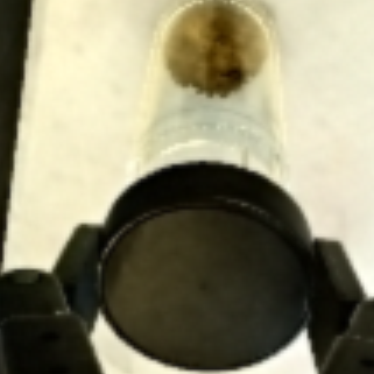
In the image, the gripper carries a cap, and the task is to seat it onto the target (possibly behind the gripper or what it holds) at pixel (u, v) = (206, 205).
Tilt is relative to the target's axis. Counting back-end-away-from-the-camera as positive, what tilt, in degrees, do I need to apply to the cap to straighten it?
3 degrees
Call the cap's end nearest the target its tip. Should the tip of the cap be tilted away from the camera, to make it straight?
No
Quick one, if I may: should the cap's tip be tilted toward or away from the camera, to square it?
Toward
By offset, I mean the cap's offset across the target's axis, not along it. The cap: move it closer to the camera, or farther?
Farther
